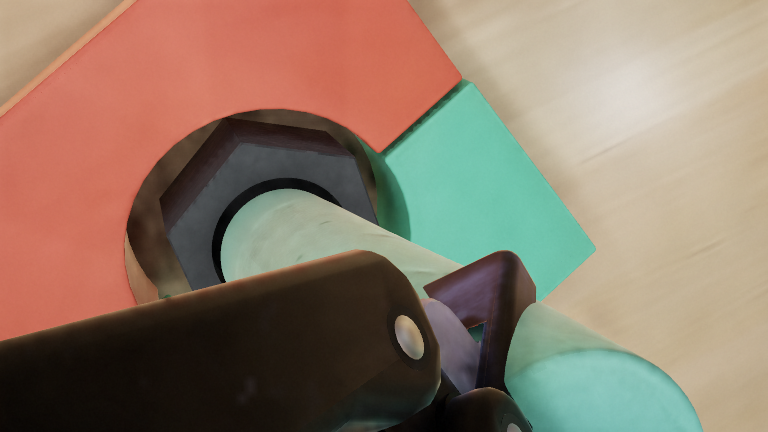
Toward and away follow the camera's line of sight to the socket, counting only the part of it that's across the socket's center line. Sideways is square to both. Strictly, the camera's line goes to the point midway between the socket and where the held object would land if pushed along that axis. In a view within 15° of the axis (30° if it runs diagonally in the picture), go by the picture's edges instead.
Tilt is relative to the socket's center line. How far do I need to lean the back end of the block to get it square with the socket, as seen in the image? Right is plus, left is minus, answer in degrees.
-6°

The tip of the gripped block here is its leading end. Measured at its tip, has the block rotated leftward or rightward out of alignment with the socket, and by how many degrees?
Leftward, 6°

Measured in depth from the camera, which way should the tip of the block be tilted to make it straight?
Toward the camera
